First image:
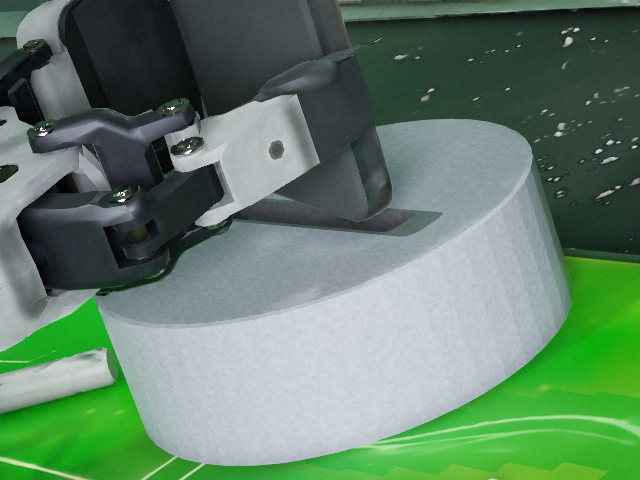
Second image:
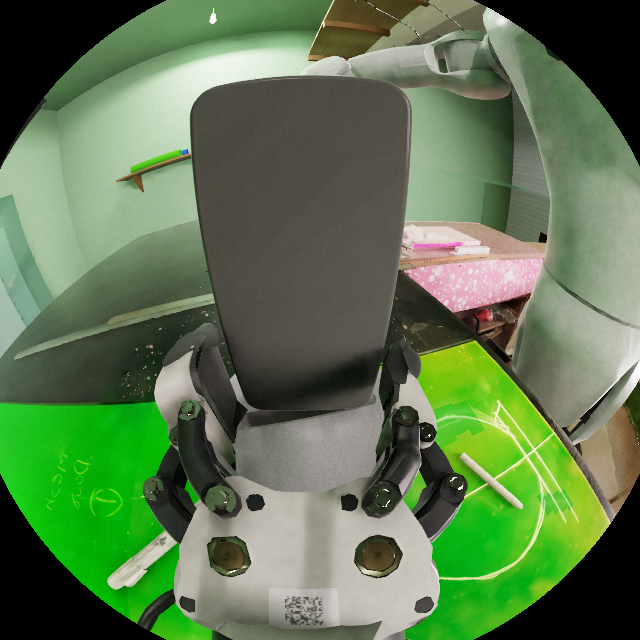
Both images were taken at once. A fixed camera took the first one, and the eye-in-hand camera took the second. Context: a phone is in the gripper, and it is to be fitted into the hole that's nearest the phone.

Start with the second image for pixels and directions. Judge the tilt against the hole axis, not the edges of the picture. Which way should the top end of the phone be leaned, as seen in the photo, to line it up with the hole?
Left
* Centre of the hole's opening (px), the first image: (309, 214)
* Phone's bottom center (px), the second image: (308, 405)

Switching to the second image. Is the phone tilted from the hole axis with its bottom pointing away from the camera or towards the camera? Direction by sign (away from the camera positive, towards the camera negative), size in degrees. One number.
1
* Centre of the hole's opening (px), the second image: (302, 410)

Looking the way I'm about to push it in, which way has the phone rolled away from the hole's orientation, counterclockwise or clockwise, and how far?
Clockwise, 10°.

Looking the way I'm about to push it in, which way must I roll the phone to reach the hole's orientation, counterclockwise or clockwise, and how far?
Counterclockwise, 10°.
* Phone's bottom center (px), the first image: (312, 198)
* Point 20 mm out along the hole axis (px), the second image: (298, 392)
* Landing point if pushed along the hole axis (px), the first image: (318, 216)
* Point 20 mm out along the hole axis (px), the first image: (288, 152)
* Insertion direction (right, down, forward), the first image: [0.31, 0.89, 0.34]
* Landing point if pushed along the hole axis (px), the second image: (309, 410)
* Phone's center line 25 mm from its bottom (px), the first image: (287, 120)
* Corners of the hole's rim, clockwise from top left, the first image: (209, 216), (238, 198), (418, 213), (389, 232)
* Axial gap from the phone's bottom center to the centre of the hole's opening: 6.0 mm
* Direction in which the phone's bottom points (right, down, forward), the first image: [0.28, 0.87, 0.40]
